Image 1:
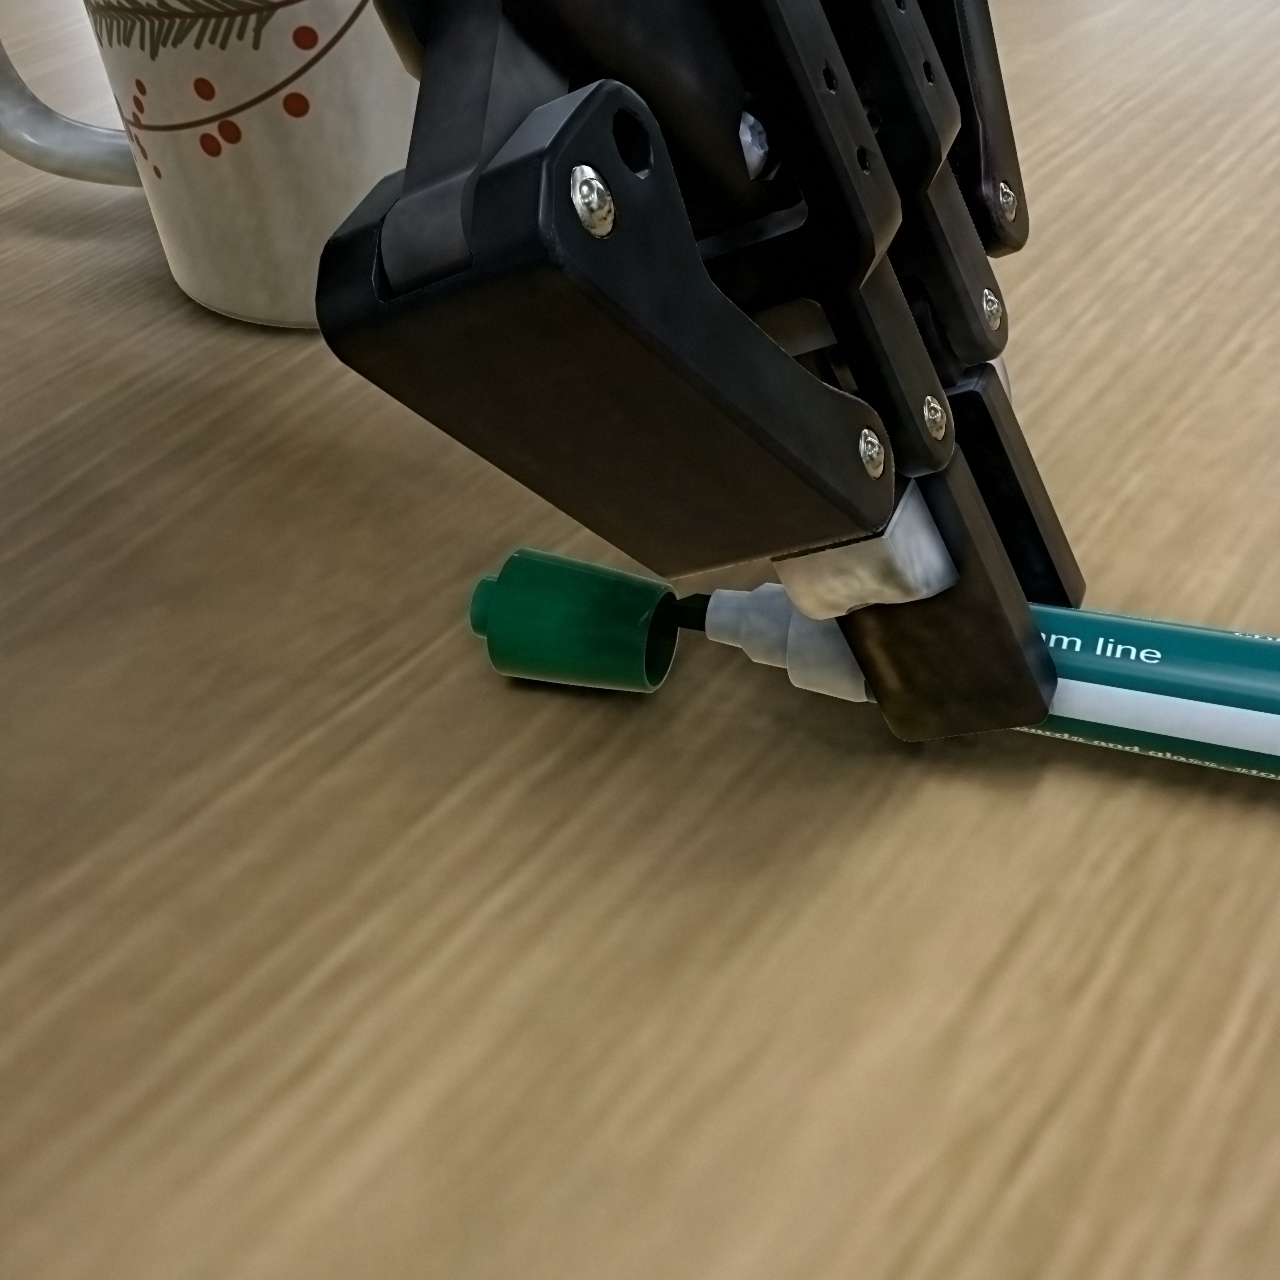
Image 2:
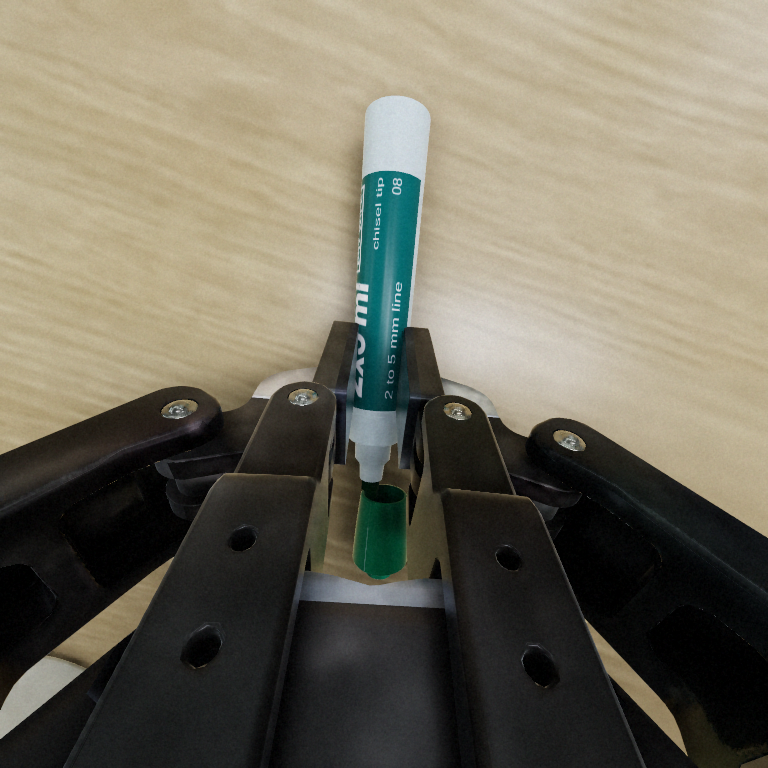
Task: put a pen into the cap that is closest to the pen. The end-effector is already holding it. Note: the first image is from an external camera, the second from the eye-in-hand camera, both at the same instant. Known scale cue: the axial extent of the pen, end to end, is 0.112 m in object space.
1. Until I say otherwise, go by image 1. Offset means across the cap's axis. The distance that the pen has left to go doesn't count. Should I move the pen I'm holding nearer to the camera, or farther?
I should move it nearer.

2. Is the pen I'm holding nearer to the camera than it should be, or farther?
It's farther than it should be.

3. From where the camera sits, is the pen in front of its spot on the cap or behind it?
behind

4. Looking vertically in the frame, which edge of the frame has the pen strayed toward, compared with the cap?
The top edge
